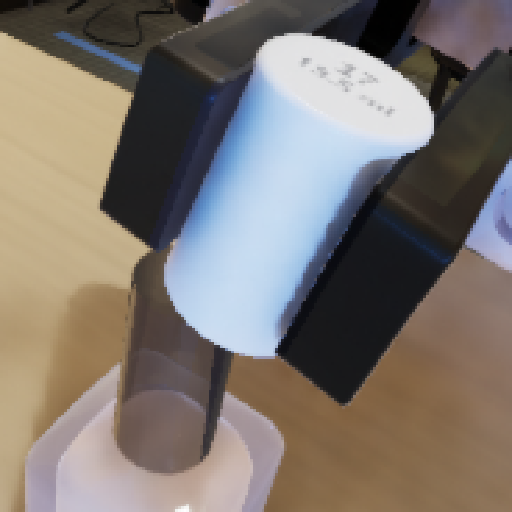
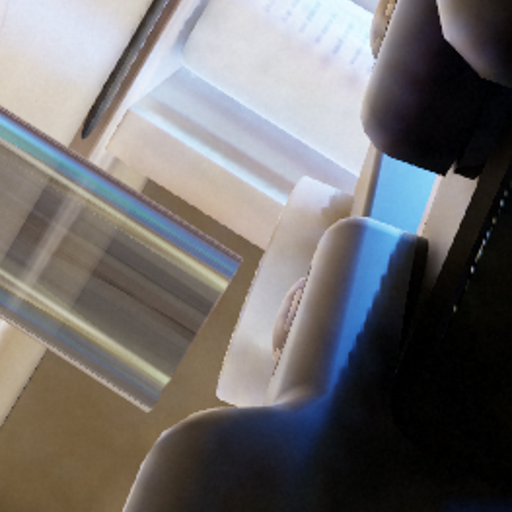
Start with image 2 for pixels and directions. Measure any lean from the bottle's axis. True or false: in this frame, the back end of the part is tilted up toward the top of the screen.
True
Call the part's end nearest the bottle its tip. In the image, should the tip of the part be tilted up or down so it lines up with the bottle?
up
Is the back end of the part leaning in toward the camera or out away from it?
toward
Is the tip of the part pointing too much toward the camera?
No
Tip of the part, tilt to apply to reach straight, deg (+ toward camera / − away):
6°
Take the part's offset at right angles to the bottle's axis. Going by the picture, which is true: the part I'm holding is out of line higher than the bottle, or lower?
higher
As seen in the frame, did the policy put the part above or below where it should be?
Above
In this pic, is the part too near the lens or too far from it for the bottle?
Too near
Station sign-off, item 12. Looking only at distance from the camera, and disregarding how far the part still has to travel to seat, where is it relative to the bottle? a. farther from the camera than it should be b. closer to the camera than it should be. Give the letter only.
b
